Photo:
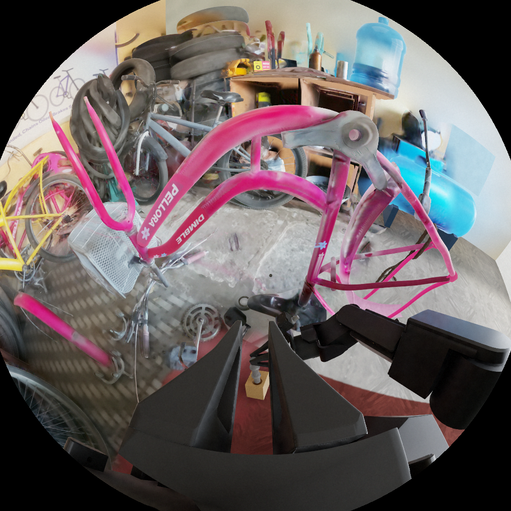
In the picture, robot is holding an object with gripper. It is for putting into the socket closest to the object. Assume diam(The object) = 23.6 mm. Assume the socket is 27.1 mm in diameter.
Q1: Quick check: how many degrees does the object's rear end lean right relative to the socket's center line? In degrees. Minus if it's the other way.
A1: -2
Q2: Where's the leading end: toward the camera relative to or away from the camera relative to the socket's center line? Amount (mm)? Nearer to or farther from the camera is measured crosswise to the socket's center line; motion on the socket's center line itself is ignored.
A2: Hard to tell from this view: probably between 9.0 mm toward and 7.0 mm away. A closer look or another angle would help.
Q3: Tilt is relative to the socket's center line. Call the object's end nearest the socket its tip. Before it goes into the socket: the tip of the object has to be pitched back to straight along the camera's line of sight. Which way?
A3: Toward the lens
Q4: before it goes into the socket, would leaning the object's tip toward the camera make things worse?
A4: no
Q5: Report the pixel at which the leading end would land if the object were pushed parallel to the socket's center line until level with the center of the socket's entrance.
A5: [257, 382]
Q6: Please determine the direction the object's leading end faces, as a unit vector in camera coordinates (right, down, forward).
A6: [0.09, 0.91, 0.40]
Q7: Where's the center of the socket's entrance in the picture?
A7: [257, 381]
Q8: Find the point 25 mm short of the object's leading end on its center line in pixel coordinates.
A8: [256, 376]
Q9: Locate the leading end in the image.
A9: [257, 381]
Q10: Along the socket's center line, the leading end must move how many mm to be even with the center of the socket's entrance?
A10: Can't tell exactly at this size: roughly 0 to 50 mm. A closer look would settle it.
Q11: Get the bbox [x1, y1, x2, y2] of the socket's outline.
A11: [251, 377, 262, 384]
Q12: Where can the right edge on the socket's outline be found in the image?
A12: [262, 380]
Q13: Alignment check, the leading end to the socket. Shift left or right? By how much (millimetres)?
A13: Unclear from this view: probably between 3.0 mm left and 8.0 mm right. A closer look or another angle would help.
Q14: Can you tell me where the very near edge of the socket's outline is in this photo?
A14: [257, 384]
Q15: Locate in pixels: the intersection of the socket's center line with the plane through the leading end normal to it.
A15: [257, 379]
